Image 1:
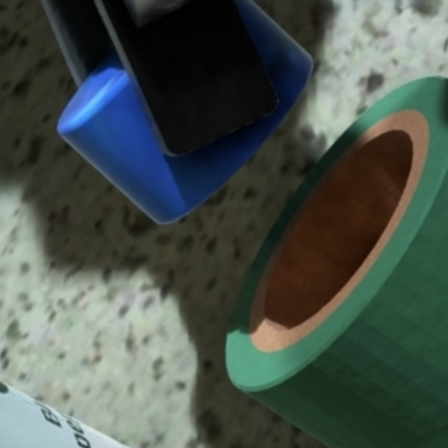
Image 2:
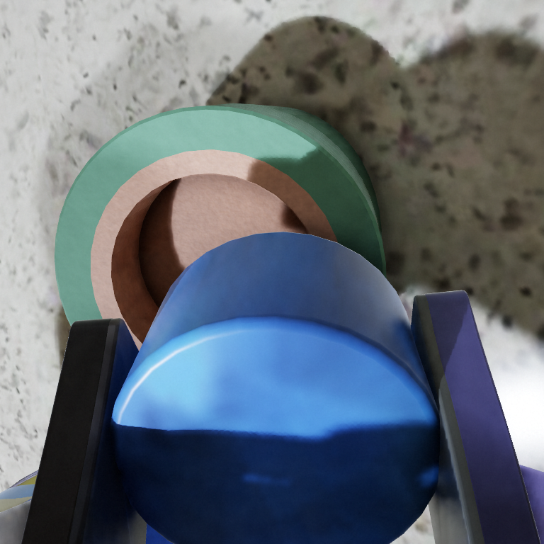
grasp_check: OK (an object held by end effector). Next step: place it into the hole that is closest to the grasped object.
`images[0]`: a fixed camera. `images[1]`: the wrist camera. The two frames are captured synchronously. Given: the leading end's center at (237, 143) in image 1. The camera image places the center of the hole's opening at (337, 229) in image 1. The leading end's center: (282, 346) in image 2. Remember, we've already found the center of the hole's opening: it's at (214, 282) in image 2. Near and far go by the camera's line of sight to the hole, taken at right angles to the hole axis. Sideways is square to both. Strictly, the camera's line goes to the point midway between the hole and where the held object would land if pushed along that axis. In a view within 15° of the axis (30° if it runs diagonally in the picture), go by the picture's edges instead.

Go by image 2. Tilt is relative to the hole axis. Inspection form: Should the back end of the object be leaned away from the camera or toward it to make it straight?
The back end should be leaned 6° toward the camera.
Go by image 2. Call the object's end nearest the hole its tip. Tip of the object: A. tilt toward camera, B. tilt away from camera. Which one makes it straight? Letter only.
B
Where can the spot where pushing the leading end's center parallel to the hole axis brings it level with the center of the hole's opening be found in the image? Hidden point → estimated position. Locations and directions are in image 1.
(322, 201)
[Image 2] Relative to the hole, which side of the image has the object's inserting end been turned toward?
Left
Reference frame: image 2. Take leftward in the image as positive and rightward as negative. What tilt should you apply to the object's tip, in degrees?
-7°
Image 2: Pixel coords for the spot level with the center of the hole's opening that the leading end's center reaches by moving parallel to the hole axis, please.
(292, 304)
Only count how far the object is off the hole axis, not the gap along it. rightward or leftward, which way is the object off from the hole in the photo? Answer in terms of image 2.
rightward
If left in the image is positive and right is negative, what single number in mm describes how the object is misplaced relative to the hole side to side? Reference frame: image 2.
-16 mm
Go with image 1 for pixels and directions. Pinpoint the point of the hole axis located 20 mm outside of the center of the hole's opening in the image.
(249, 169)
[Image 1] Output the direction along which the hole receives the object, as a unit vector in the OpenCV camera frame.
[0.79, 0.53, 0.31]
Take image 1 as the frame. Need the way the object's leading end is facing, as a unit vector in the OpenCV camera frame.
[0.72, 0.66, 0.23]
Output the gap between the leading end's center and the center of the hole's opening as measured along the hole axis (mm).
20
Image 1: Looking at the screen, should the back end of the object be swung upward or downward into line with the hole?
downward
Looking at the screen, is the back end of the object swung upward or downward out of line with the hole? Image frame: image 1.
upward
